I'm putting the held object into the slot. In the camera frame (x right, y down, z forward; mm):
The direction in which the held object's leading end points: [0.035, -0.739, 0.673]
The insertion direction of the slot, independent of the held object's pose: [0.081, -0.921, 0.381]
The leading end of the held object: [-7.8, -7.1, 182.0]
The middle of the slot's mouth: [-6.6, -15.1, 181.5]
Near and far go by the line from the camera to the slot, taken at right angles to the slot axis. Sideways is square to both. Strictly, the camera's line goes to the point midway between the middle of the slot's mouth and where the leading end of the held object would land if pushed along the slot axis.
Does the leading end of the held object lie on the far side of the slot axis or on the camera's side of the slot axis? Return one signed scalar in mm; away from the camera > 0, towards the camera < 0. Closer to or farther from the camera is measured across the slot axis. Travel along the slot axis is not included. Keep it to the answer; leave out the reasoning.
+3.6
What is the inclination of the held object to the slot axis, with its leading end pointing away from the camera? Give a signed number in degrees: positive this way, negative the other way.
+20
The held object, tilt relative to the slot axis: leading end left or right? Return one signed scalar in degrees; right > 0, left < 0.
-1
